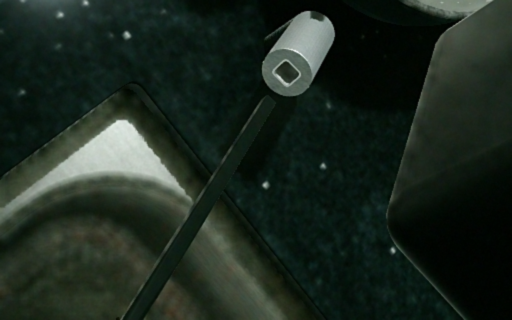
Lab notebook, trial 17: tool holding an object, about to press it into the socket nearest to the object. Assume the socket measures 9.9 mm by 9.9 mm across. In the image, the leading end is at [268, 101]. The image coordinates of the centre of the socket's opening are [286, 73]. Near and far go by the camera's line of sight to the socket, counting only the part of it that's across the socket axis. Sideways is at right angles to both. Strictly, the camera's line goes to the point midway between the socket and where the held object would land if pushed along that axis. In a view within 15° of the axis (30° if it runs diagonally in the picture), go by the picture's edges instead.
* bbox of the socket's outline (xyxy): [272, 59, 300, 86]
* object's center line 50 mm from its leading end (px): [231, 160]
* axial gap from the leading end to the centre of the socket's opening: 23.3 mm
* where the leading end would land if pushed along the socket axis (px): [282, 78]

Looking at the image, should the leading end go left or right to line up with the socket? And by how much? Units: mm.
0.0 mm

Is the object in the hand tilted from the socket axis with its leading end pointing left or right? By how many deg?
0°

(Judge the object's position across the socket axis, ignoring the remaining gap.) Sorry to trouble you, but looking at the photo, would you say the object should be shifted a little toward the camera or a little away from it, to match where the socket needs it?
toward

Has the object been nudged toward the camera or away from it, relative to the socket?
Away from it

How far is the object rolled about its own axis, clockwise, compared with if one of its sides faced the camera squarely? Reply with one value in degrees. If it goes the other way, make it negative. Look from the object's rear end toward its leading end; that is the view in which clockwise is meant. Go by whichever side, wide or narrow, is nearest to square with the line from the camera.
15

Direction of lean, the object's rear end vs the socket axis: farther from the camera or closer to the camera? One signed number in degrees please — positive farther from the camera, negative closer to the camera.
-1
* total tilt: 1°
